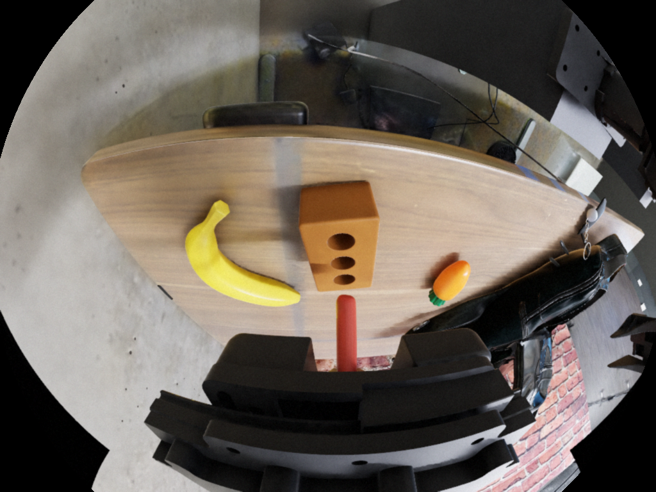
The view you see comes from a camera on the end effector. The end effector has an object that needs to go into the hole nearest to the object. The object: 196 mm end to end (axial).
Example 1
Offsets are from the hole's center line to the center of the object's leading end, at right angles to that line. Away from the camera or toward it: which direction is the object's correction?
Toward the camera.
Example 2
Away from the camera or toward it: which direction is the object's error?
Away from the camera.
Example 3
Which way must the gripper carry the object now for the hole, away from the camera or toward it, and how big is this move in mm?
Toward the camera, 4.4 mm.
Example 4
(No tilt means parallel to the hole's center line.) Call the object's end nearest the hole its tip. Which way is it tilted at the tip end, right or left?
right
